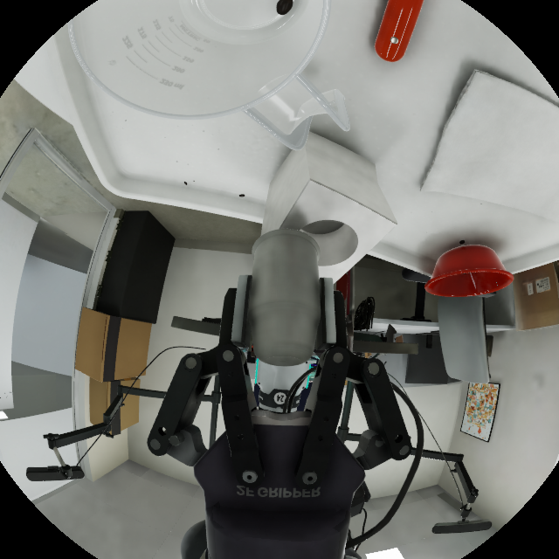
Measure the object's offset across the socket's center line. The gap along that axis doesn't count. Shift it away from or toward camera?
Away
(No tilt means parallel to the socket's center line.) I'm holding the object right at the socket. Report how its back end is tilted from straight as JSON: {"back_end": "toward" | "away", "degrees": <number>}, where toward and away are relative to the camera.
{"back_end": "toward", "degrees": 2}
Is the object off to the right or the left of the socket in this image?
The left
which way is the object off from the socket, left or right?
left
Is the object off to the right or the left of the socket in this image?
The left
